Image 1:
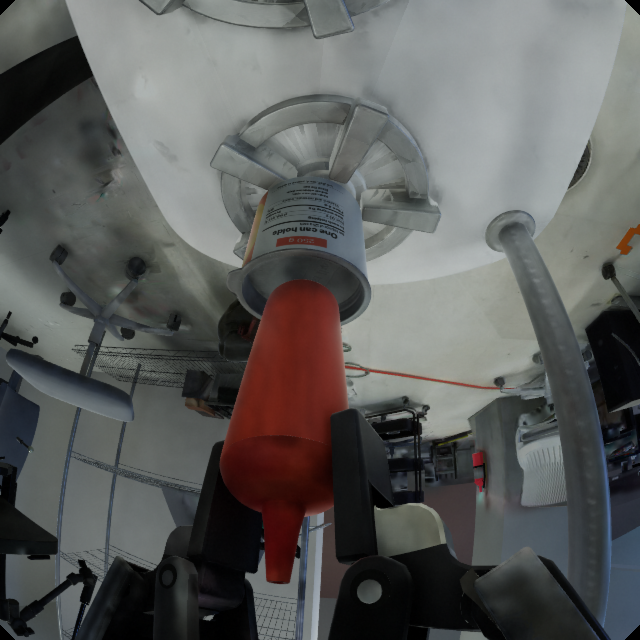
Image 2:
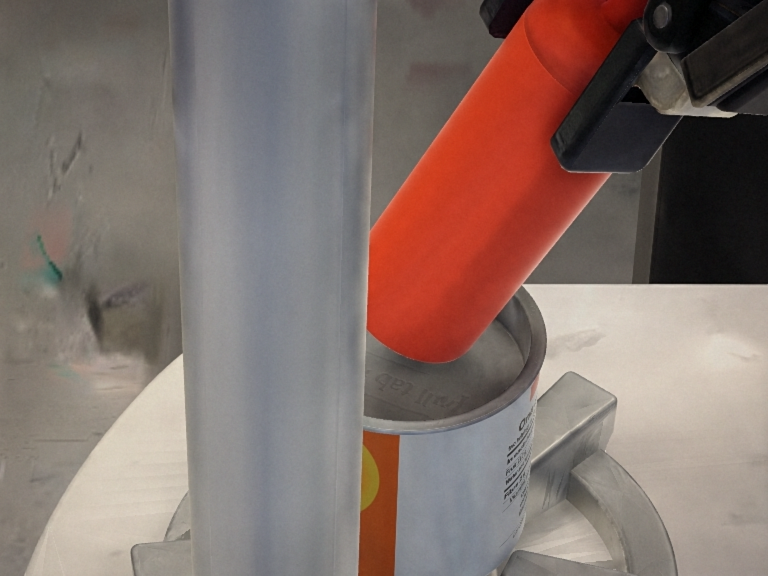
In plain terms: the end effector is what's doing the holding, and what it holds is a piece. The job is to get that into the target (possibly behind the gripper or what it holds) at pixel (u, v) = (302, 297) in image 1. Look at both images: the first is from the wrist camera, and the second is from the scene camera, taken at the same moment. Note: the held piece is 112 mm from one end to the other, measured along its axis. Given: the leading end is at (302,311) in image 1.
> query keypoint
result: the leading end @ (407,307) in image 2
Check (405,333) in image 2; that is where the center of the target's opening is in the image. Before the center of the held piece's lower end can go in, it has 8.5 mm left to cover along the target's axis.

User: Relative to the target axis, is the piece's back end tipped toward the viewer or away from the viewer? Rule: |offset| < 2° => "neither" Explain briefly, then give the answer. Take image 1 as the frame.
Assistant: If it were straight, the piece would be seen about 58° from end-on
It's seen about 30° from end-on
Its back end leans 58 - 30 = 28° toward the viewer, so its leading end points away from the viewer
Final answer: toward

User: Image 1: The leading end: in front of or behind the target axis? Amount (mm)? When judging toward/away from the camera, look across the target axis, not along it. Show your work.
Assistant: Image 1: leading end at (302,311), target at (302,297)
Image 2: leading end at (407,307), target at (405,333)
Let g be the gap along the axis, d the offset away from image 1's camera, and s the offset to the right in image 1
s ≈ 0.5 mm
In image 1 it looks 6.6 mm out along the axis: 0.82 g + 0.57 d = 6.6
In image 2 it looks 0.4 mm across the axis (right is positive): -0.99 d - 0.16 s = 0.4
Solving: g = 8.4 mm, d = -0.5 mm
Final answer: 0.5 mm in front

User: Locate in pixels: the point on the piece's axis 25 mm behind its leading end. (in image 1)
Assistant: (298,342)

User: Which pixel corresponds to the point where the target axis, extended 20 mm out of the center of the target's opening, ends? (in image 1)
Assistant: (299,333)

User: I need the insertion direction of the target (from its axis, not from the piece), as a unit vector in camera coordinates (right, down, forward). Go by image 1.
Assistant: [0.05, -0.86, 0.51]

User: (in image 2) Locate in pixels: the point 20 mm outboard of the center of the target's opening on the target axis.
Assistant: (406,266)

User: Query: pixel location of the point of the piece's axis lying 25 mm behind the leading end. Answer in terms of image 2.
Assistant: (460,237)

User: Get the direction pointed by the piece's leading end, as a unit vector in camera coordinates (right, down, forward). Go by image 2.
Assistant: [-0.46, 0.63, 0.63]

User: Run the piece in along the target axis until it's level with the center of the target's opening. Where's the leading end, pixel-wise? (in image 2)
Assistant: (406,334)

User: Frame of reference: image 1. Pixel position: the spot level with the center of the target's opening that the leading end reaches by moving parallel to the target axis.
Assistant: (303,296)

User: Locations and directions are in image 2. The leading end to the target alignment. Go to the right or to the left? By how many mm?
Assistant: 0.4 mm left

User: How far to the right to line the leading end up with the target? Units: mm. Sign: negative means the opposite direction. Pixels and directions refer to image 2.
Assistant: -0.4

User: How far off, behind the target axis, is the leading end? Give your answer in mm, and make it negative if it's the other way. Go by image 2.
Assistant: -0.6
